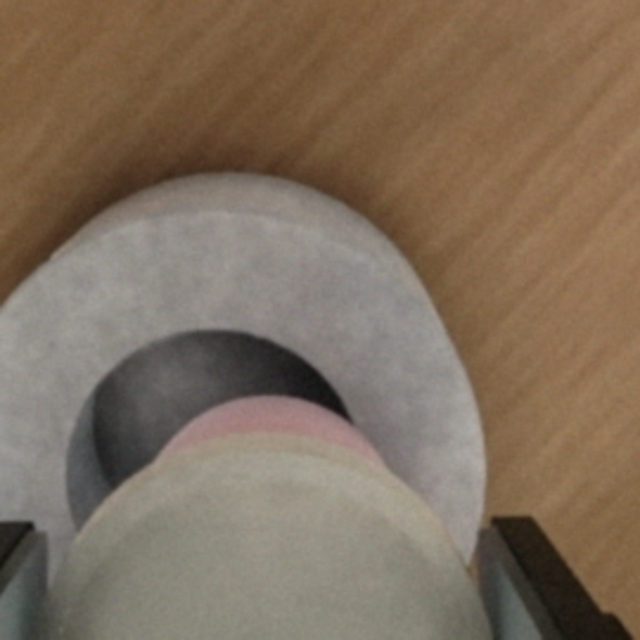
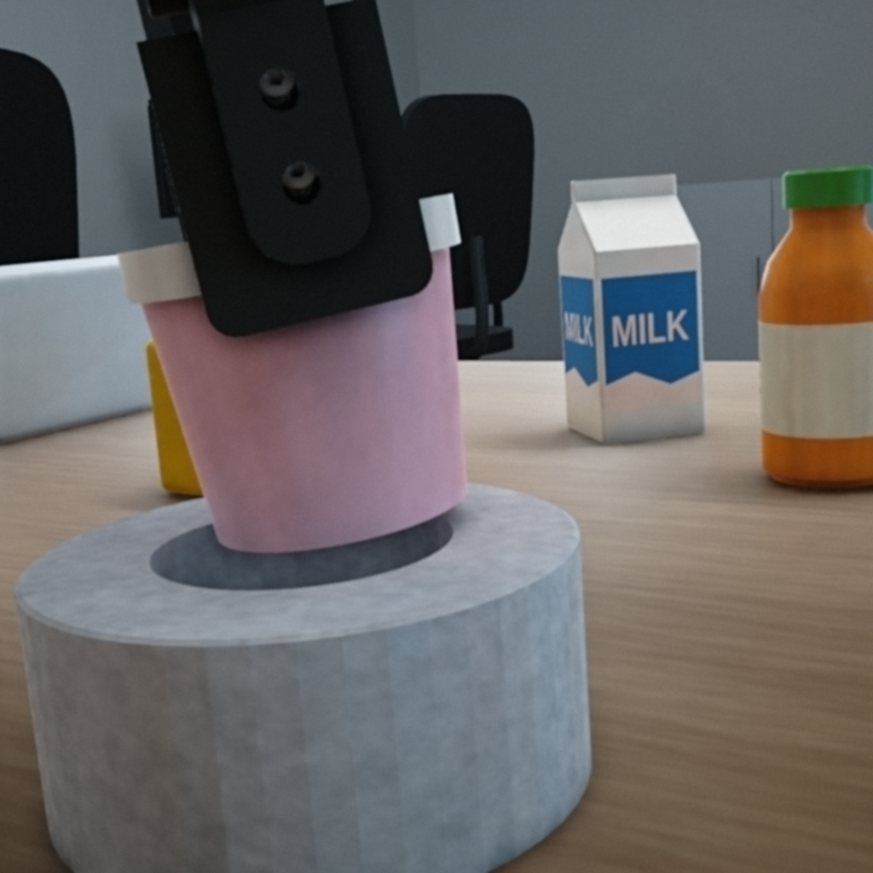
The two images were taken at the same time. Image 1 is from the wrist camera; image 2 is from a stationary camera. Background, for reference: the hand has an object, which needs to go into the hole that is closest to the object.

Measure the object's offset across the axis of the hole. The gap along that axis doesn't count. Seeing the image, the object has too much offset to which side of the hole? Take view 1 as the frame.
The right
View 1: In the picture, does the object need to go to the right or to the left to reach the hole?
It needs to go to the left.
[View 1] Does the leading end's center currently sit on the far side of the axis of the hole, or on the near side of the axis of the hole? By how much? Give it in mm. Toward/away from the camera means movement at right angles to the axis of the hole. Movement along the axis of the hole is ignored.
Far side, 7 mm
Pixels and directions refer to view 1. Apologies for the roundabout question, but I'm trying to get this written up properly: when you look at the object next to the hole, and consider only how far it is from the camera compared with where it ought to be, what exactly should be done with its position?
Move it closer to the camera
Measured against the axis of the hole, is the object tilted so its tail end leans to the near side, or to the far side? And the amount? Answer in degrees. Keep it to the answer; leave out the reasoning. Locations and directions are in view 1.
Near side, 5.9°
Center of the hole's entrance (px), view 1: (214, 476)
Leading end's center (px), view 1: (268, 530)
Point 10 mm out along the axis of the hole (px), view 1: (208, 503)
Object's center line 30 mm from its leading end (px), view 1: (265, 615)
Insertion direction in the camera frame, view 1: [0.00, -0.04, 1.00]
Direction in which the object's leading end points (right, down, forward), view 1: [-0.01, 0.06, 1.00]
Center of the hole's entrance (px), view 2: (303, 542)
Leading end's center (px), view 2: (343, 510)
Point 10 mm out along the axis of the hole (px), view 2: (297, 483)
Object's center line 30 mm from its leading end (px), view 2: (309, 341)
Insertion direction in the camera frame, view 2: [0.07, 0.98, 0.19]
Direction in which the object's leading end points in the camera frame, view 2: [0.17, 0.97, 0.19]
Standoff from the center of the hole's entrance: 2 mm
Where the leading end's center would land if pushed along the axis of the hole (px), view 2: (344, 522)
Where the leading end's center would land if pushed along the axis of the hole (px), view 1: (269, 523)
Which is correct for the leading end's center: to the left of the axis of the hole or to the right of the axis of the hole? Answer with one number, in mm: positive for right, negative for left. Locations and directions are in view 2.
7
